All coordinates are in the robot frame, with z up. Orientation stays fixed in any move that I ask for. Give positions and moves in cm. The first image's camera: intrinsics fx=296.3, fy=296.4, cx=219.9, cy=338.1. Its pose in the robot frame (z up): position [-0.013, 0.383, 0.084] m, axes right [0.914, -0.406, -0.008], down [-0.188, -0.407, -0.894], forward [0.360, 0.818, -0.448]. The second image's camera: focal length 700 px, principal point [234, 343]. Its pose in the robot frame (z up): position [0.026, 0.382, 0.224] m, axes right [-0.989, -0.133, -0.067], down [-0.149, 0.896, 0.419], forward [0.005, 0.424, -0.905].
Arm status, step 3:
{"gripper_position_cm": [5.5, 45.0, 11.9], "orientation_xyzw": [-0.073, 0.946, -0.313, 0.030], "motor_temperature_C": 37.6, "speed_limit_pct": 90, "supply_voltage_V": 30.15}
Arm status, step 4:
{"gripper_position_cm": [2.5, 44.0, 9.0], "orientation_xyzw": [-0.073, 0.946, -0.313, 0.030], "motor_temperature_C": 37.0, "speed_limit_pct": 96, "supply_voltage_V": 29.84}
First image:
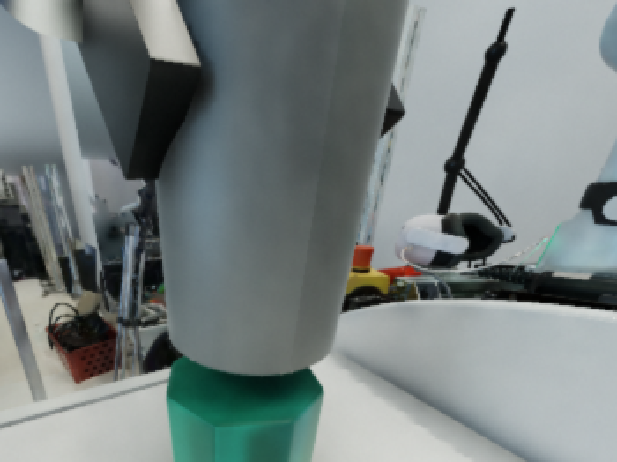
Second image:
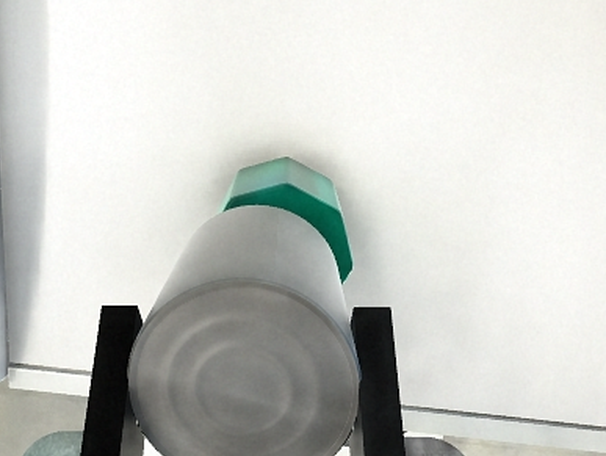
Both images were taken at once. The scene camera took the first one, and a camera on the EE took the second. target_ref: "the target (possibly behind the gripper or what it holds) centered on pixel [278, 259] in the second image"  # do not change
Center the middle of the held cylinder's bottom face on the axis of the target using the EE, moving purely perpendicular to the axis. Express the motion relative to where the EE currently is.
[-0.5, -0.5, 0.0]
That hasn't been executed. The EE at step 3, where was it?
[5.5, 45.0, 11.9]
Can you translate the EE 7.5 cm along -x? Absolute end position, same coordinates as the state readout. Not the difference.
[-5.0, 44.0, 9.0]
